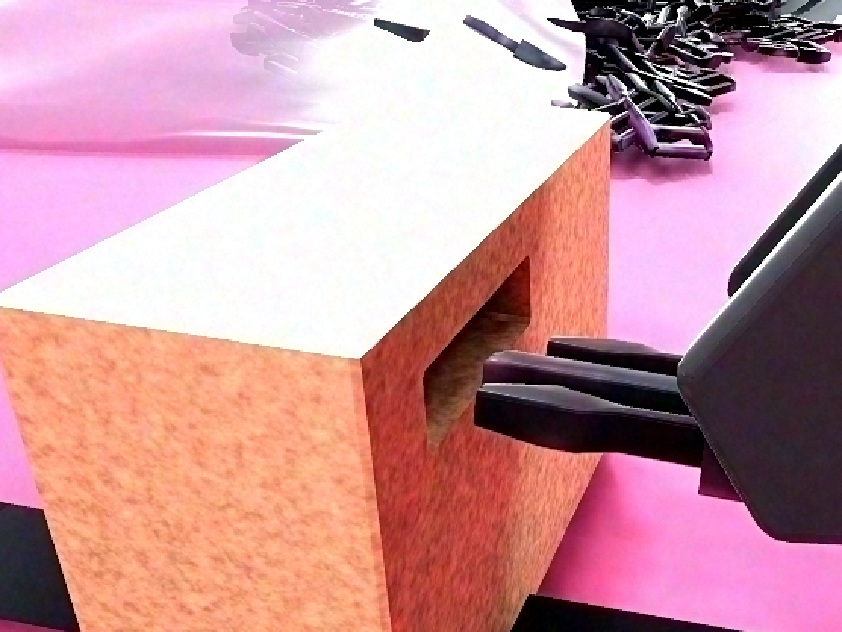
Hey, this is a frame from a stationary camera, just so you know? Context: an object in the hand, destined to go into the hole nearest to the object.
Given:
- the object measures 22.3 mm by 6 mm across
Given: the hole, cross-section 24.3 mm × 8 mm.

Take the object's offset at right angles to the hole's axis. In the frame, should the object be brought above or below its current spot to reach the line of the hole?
Above
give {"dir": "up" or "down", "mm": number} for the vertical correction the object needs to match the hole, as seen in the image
{"dir": "up", "mm": 2.3}
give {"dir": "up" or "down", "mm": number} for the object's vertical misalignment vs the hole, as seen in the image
{"dir": "down", "mm": 2.3}
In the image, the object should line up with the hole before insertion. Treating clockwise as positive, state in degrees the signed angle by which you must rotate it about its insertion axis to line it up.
-15°
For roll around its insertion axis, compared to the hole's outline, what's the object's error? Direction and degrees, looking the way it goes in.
Clockwise 15°
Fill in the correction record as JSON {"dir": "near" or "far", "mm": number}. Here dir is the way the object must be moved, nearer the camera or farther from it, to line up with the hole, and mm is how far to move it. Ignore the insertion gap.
{"dir": "far", "mm": 5.7}
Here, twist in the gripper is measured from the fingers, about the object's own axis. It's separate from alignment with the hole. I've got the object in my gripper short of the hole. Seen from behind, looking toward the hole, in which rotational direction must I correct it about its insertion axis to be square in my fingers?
Counter-clockwise
